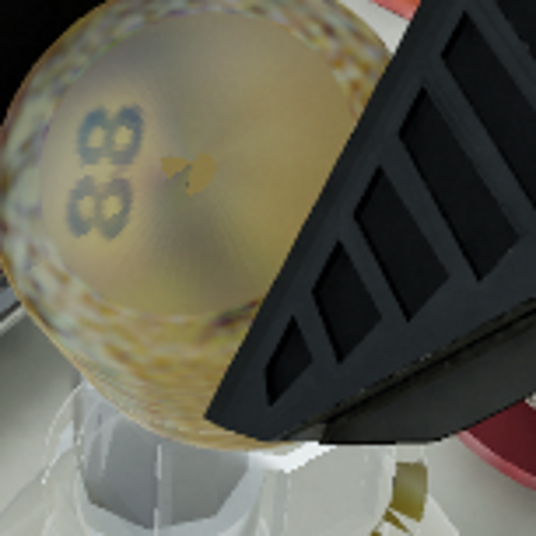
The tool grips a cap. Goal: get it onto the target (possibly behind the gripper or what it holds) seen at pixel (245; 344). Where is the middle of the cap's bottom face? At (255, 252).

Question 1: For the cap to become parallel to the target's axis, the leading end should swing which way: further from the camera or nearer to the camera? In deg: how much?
24 deg nearer
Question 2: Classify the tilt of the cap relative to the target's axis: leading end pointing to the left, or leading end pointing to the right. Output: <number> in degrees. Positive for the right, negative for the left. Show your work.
Leading end at (255, 252)
10 mm back along its center line: (220, 200)
If it were straight, that would be at (263, 151)
The difference has a component of 38.6 px to the left
At about 14.37 px/mm, that's 38.6 / 14.37 = 2.7 mm
Its rear end leans asin(2.7 / 10) = 16° that way, so its leading end points to the right
So: 16
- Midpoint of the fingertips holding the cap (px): (110, 309)
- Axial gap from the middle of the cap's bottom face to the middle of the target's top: 9.7 mm
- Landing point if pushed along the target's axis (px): (247, 341)
